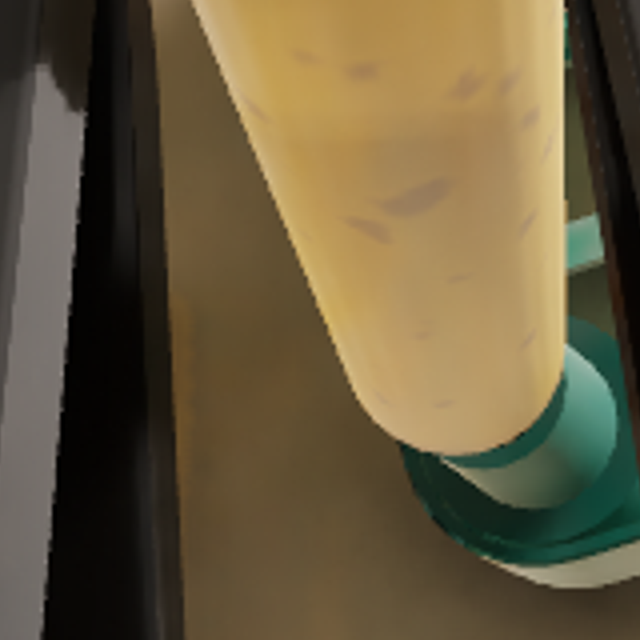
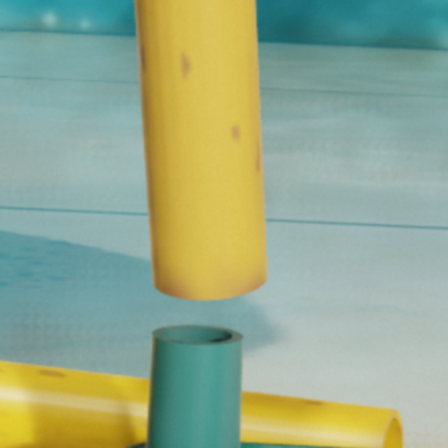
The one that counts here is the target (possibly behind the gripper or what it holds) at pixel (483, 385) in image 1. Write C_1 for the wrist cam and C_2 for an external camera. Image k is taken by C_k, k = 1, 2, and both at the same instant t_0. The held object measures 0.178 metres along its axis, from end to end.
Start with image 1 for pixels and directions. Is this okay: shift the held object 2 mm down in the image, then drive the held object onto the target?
No. Swing the held object's back end 12° left, pivoting on its leading end. Then make that move, and push it straight on.
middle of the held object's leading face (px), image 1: (454, 345)
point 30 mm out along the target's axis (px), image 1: (399, 320)
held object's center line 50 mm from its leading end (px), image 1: (429, 225)
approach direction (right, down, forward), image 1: [0.33, 0.26, 0.91]
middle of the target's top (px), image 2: (197, 334)
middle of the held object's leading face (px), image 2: (210, 278)
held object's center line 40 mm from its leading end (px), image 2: (197, 49)
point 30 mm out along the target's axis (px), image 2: (204, 160)
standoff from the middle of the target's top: 10 mm
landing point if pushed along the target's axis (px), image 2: (207, 335)
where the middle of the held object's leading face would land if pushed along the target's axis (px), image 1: (480, 366)
